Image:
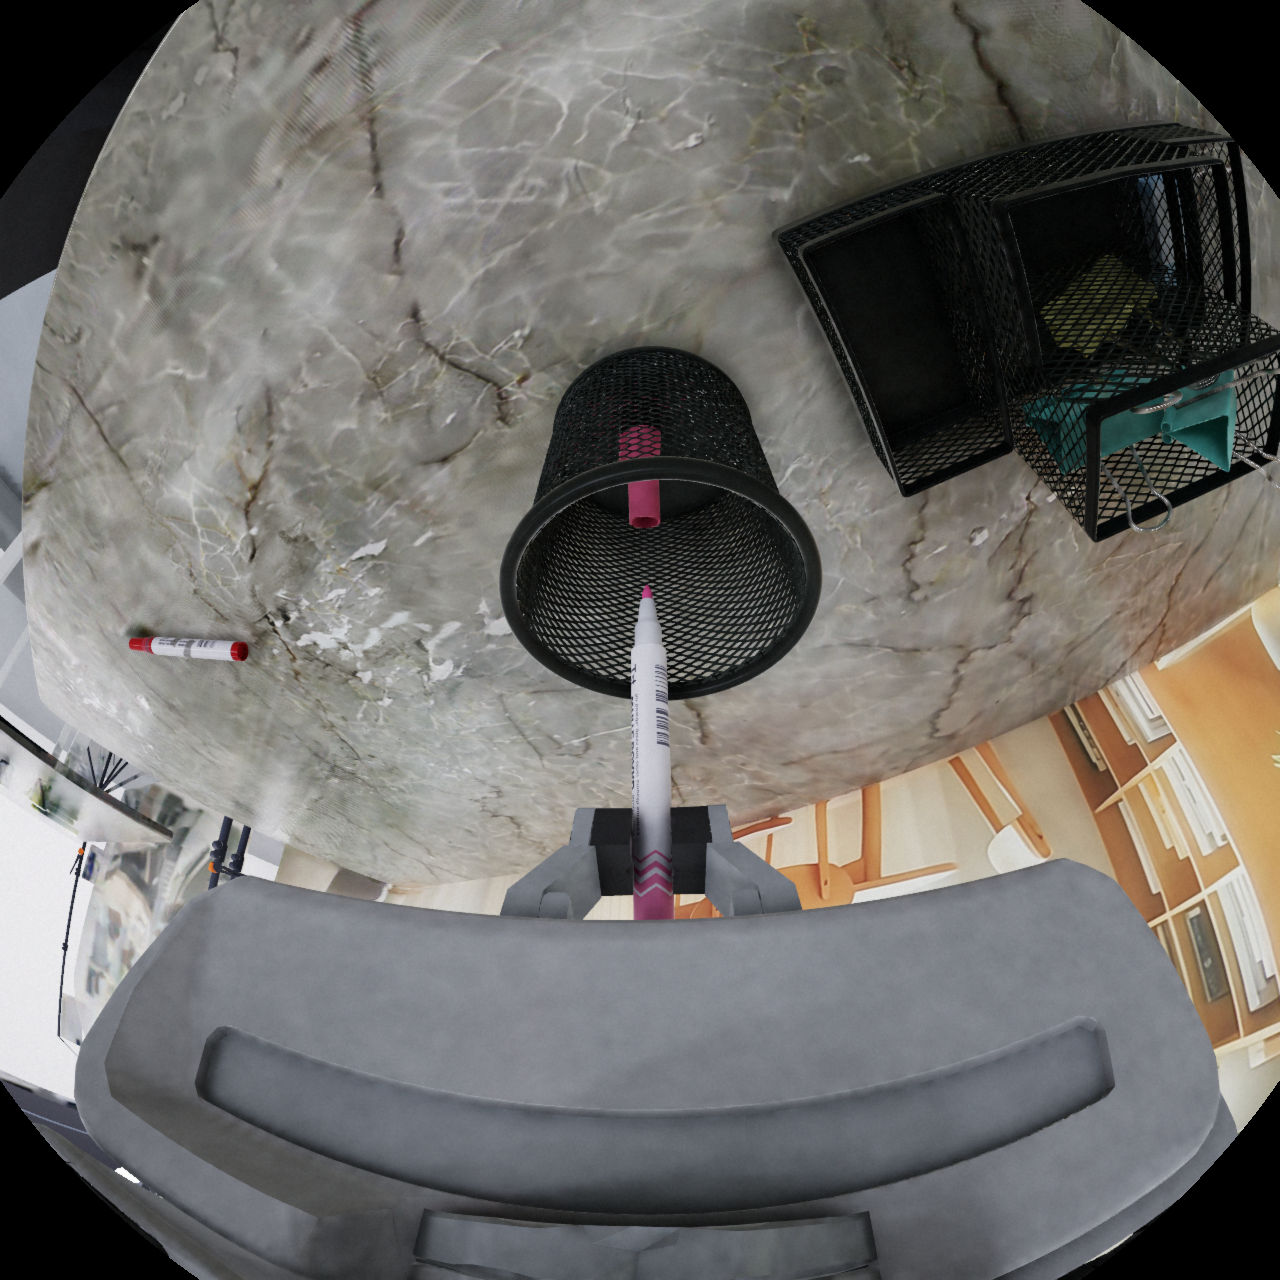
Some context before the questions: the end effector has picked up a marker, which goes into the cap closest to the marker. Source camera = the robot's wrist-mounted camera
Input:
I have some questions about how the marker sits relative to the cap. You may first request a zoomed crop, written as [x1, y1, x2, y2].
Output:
[520, 470, 740, 690]
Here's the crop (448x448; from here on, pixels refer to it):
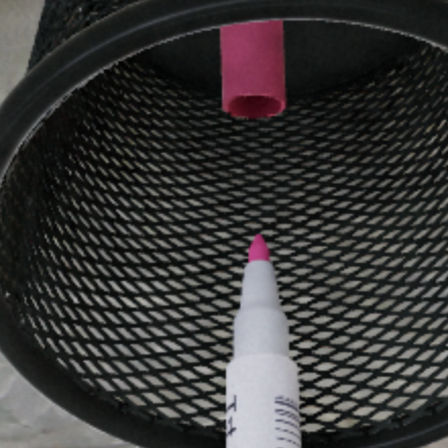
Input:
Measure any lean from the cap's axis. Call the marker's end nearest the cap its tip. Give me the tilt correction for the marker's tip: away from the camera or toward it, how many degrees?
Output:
Toward the camera, 17.1°
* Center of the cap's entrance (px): [254, 106]
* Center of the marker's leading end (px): [258, 235]
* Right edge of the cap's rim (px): [281, 105]
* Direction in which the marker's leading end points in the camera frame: [-0.01, -0.88, 0.47]
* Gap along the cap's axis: 23.3 mm
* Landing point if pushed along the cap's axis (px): [254, 102]
